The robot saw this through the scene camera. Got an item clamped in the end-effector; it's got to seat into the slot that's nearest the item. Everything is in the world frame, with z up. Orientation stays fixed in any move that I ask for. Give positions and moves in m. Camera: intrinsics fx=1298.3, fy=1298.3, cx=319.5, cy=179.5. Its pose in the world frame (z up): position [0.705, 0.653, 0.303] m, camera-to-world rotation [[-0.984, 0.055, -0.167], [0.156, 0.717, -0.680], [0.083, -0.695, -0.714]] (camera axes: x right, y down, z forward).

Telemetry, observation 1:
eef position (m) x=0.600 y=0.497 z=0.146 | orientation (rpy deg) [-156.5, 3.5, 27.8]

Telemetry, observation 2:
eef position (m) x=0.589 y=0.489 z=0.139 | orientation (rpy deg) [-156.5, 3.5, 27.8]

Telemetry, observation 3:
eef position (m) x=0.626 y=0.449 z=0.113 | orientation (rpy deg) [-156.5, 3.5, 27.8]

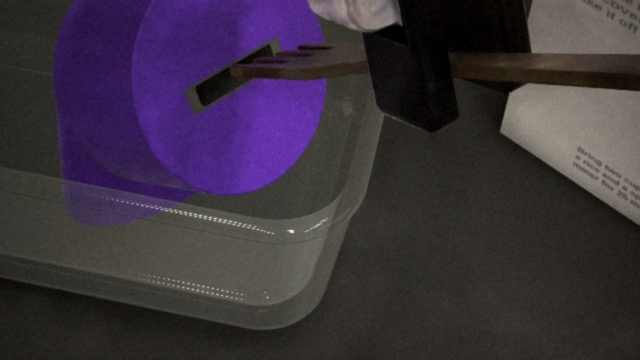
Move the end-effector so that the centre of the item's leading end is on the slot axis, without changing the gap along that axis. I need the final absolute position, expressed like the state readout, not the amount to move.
x=0.625 y=0.451 z=0.109

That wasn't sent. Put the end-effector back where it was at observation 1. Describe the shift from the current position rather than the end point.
x=-0.026 y=0.048 z=0.033
